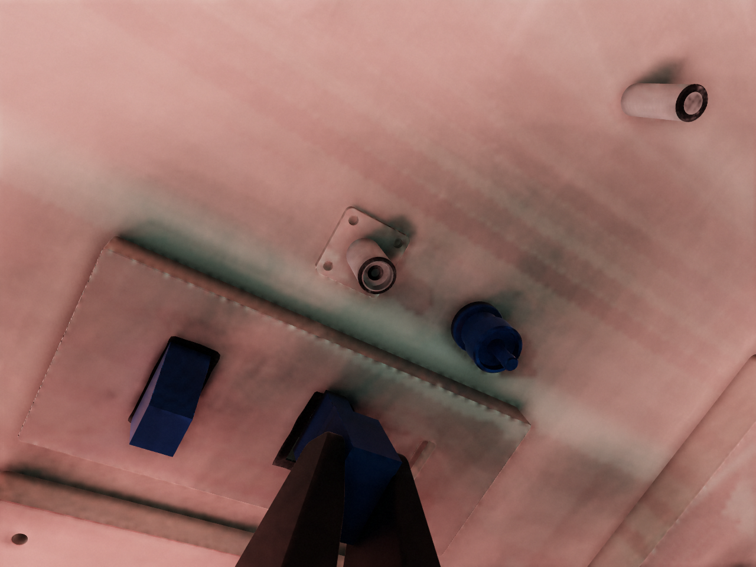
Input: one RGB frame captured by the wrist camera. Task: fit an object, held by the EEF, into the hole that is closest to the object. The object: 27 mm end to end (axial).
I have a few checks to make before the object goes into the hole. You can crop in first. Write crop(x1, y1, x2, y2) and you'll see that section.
crop(210, 340, 430, 560)
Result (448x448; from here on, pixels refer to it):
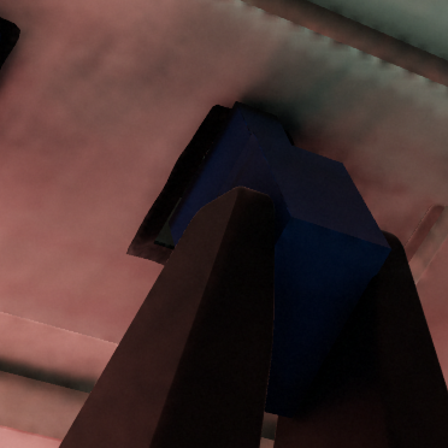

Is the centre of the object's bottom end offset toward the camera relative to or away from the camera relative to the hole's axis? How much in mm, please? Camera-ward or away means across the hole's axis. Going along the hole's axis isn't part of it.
Toward, 4 mm

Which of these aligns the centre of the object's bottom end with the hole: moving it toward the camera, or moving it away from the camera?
Away

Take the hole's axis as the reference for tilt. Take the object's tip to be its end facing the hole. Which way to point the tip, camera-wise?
Toward the camera.

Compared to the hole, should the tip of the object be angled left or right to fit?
Right.

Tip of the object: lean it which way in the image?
Right

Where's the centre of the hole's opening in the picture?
[222, 196]

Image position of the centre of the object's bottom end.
[233, 172]

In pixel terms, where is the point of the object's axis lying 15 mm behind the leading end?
[262, 247]

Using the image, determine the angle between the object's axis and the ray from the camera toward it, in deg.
34.8 degrees

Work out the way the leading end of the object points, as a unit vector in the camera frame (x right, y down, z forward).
[-0.30, -0.30, 0.90]

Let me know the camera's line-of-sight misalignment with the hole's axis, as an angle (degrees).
37.0 degrees

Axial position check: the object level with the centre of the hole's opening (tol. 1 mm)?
Yes

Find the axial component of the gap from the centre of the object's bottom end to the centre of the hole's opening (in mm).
1 mm

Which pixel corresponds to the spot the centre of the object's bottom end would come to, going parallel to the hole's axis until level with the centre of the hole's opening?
[232, 168]
